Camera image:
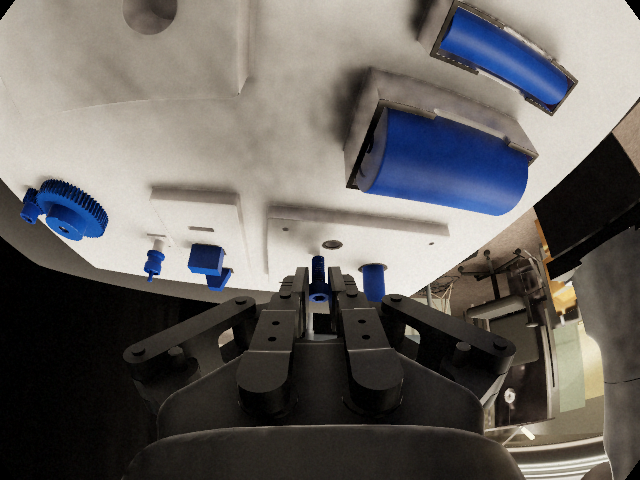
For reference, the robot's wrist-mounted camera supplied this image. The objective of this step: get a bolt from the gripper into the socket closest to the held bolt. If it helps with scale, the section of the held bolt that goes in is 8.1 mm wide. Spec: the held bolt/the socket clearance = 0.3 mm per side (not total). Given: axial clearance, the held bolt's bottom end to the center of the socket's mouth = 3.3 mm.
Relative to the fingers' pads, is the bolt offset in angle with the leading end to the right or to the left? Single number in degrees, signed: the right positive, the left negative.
-0.2
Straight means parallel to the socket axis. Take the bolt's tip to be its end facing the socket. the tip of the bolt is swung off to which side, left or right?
left
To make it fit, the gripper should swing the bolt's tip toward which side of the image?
Right
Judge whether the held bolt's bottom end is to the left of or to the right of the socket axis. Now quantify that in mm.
left, 9 mm
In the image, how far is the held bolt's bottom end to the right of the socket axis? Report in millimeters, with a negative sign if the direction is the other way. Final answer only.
-9
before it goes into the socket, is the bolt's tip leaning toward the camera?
no
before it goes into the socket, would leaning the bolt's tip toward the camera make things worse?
no
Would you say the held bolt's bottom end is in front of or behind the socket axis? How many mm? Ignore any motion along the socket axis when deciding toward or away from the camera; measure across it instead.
behind, 13 mm
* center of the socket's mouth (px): (332,245)
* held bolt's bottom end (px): (318,258)
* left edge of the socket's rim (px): (325,245)
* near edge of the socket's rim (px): (332,241)
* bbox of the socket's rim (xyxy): [325, 241, 339, 248]
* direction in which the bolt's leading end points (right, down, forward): [-0.02, -0.78, 0.63]
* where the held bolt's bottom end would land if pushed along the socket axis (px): (318,253)
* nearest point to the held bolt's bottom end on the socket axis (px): (332,250)
